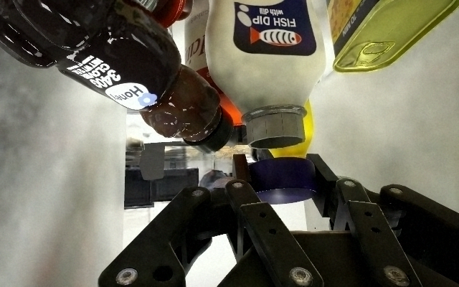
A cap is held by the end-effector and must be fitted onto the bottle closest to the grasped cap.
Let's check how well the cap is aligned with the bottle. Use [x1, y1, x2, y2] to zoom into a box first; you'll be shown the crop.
[220, 110, 340, 230]
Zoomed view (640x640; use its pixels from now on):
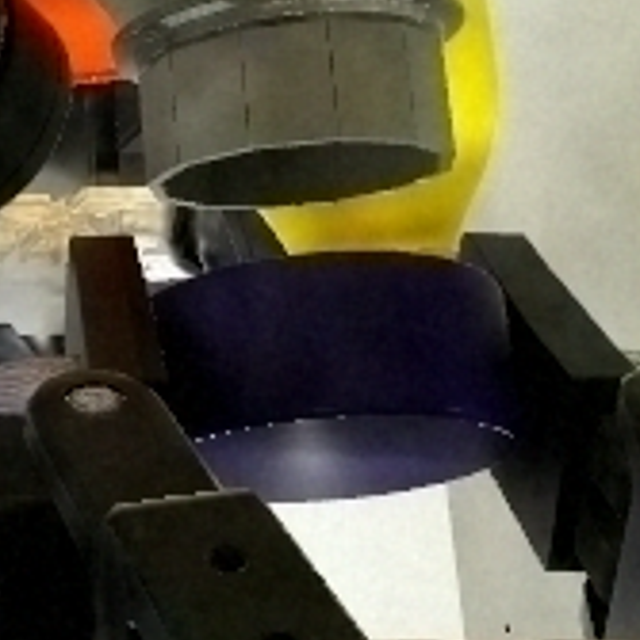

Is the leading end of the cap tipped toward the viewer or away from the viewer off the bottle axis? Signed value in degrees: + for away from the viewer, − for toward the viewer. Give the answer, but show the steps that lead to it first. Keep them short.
If it were straight, the cap would be seen about 83° from end-on
It's seen about 71° from end-on
Its back end leans 83 - 71 = 12° toward the viewer, so its leading end points away from the viewer
Final answer: 12
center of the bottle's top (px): [299, 178]
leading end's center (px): [310, 313]
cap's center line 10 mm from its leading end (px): [319, 401]
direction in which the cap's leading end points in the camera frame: [-0.02, -0.91, 0.42]
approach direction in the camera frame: [-0.06, -0.97, 0.22]
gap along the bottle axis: 16.1 mm
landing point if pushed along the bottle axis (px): [296, 173]
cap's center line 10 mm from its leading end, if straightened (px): [319, 404]
